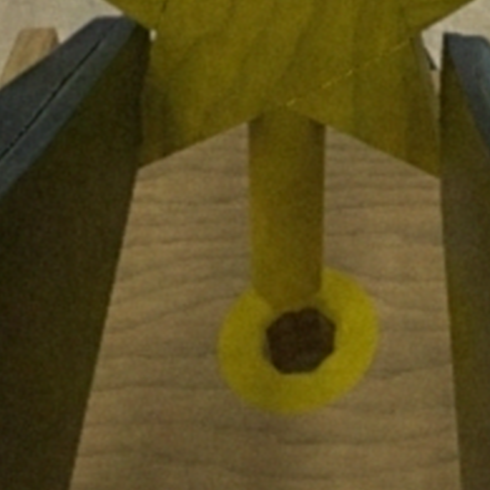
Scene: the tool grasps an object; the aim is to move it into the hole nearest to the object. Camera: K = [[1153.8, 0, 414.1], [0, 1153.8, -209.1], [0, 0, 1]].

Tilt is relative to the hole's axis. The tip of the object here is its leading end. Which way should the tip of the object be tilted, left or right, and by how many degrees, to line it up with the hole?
Right, 7 degrees
